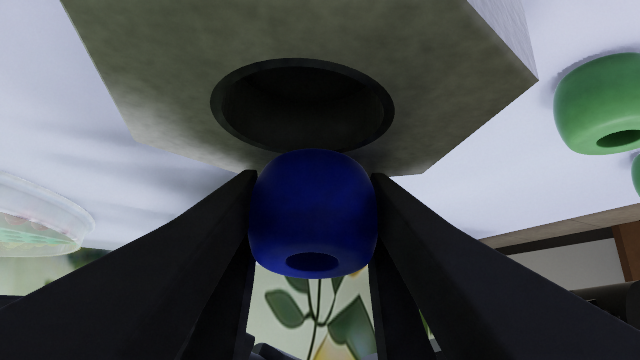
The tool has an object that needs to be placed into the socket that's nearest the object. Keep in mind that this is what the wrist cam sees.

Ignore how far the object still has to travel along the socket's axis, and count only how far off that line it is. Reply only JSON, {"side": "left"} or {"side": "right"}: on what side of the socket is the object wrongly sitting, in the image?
{"side": "right"}

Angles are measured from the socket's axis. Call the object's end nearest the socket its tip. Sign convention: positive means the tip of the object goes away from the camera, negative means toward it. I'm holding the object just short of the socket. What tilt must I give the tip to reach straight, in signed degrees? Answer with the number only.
-11.5

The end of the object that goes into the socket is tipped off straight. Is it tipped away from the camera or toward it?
away

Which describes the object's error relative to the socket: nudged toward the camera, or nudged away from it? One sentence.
It's nudged away from the camera.

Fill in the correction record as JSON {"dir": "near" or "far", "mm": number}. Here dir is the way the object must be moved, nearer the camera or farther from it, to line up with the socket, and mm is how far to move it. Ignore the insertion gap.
{"dir": "near", "mm": 21}
